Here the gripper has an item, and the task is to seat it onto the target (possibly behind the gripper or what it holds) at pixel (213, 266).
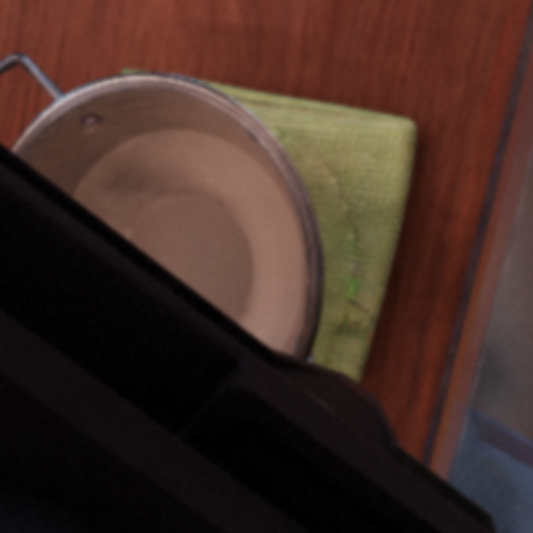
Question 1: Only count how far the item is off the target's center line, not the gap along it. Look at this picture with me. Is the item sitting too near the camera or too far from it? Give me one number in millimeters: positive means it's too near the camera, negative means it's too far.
+6.8 mm
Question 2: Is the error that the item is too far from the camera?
No
